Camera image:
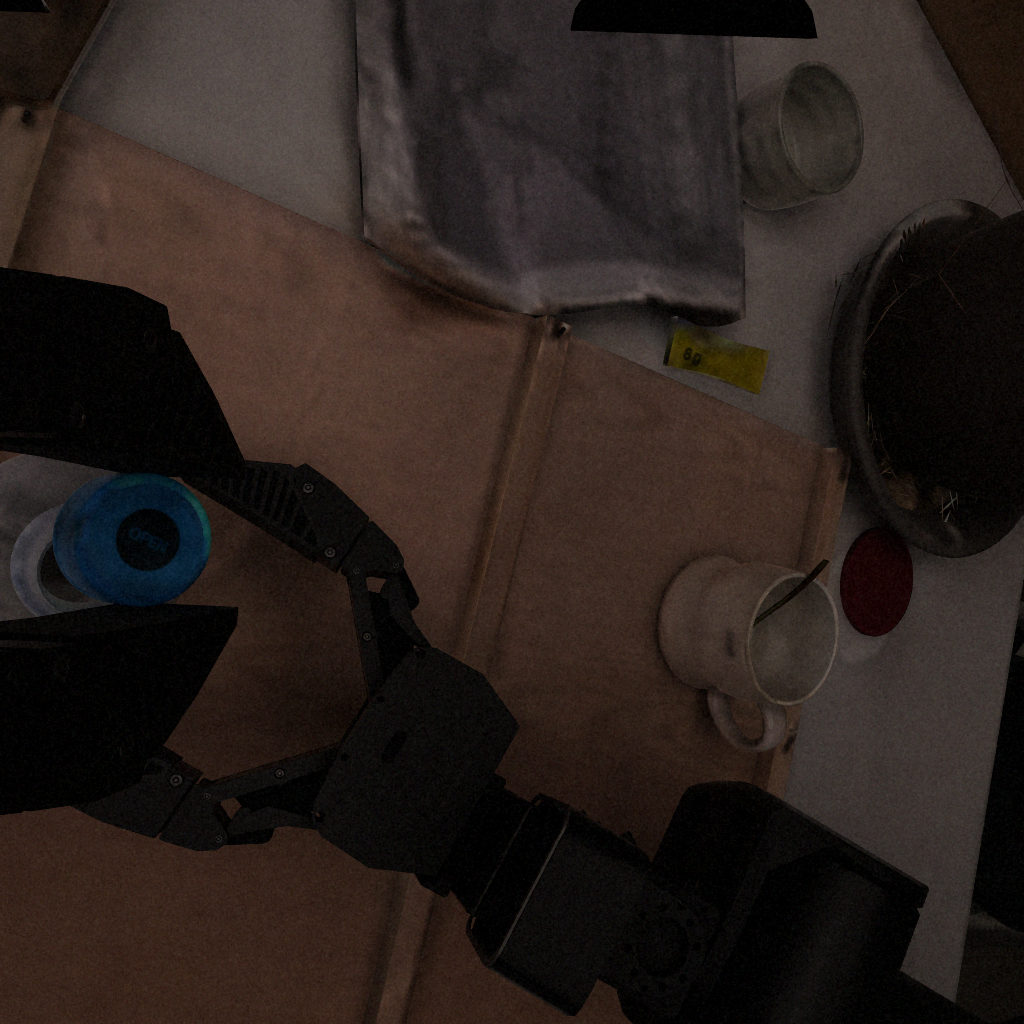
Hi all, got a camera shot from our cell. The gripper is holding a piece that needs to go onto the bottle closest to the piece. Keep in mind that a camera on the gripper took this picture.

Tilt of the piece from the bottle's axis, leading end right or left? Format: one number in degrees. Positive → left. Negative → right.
11
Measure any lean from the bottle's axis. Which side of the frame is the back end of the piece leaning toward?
Right
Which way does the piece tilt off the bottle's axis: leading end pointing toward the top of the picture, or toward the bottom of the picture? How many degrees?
2 deg down
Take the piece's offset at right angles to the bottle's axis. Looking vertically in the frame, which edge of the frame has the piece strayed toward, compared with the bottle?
The top edge
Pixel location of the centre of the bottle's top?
[90, 571]
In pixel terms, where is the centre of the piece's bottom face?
[123, 538]
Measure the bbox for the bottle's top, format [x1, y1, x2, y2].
[32, 521, 144, 622]
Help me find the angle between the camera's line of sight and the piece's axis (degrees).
18
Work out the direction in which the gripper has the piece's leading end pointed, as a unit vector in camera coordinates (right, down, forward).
[-0.67, 0.00, 0.74]
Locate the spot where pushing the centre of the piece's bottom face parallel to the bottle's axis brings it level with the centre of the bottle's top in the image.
[117, 535]
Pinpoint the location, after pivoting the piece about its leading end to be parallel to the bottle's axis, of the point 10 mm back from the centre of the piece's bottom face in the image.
[129, 541]
